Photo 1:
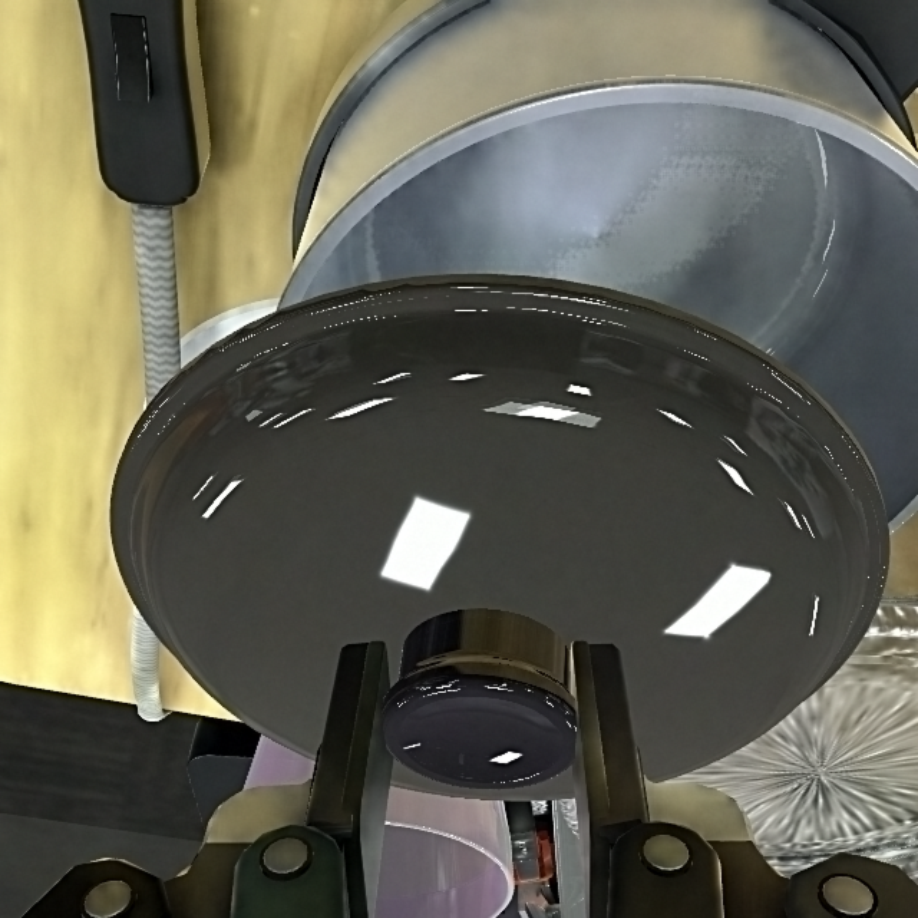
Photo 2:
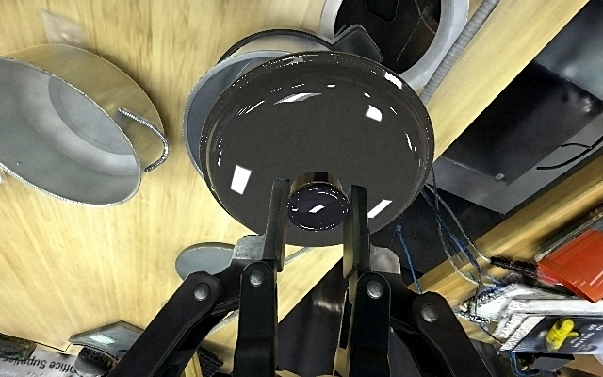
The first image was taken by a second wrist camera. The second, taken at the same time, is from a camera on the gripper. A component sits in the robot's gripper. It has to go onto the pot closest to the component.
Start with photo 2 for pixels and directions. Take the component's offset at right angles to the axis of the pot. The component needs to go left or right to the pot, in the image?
Left

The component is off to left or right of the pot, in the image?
Right

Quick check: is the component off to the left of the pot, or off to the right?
It's off to the right.

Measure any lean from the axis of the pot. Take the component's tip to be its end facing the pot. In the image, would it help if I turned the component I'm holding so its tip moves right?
Yes

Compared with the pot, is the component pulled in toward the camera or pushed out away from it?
Pulled in

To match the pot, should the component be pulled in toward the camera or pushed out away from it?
Pushed out

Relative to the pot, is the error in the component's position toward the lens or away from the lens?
Toward the lens
